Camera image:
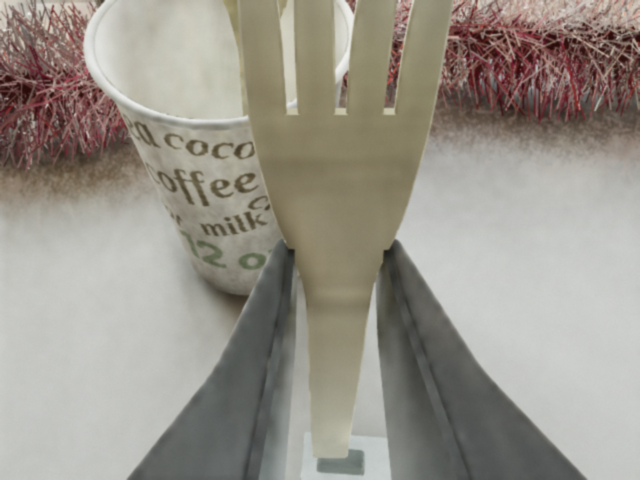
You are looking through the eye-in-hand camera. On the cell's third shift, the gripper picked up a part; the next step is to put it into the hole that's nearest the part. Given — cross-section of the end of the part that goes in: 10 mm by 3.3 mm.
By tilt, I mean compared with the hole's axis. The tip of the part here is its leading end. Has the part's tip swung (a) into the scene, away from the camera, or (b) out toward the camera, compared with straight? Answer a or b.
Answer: a

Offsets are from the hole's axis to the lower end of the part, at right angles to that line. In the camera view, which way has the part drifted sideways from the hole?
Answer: To the left

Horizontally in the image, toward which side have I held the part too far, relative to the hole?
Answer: The left.

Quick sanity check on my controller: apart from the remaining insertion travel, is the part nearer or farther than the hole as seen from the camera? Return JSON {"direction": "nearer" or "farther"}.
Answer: {"direction": "nearer"}

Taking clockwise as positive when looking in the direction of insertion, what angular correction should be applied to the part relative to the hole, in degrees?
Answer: 4°

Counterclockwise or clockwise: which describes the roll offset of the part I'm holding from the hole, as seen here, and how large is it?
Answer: Counterclockwise, 4°.
